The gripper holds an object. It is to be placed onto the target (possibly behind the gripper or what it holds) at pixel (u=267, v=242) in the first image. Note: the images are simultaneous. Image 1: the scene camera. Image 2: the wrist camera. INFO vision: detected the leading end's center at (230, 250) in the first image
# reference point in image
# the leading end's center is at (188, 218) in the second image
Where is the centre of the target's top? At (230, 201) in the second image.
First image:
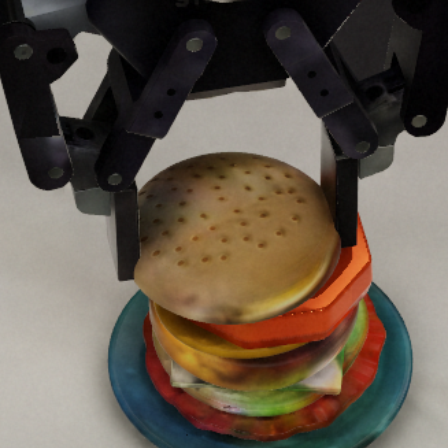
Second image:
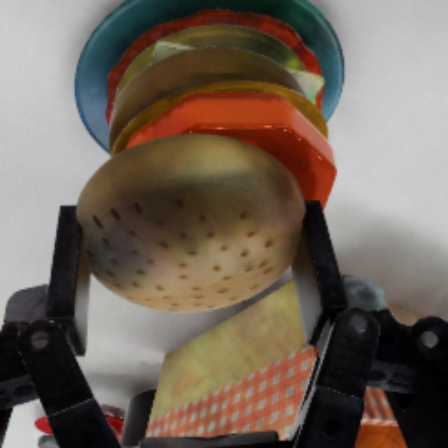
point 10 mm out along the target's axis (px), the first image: (268, 220)
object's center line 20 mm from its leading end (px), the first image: (230, 202)
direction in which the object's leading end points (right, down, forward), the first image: [0.02, 0.74, 0.67]
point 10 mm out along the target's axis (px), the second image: (234, 228)
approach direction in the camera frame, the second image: [-0.09, -0.74, 0.67]
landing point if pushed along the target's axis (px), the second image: (188, 210)
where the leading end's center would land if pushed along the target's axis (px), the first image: (230, 257)

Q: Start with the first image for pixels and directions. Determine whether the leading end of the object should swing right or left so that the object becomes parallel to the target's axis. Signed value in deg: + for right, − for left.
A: -1

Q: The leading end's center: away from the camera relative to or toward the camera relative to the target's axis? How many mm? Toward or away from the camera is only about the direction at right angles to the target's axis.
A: toward, 6.4 mm

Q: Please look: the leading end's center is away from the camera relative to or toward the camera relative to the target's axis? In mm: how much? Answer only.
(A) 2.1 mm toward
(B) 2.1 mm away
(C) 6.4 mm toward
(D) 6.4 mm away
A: C

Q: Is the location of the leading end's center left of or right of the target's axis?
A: left

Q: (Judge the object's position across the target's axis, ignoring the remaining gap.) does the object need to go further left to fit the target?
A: no

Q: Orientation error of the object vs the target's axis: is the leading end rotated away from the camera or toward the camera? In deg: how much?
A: toward, 4 degrees

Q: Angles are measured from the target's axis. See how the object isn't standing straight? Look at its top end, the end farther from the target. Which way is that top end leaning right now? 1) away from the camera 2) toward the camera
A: 1

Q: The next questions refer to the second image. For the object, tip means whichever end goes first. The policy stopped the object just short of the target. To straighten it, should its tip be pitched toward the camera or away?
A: Its tip should be pitched toward the camera.

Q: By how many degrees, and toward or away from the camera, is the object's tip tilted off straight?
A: 4 degrees, away from the camera.

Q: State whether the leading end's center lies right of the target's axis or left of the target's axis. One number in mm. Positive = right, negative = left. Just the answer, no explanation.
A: -13.0

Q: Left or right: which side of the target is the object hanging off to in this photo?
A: left
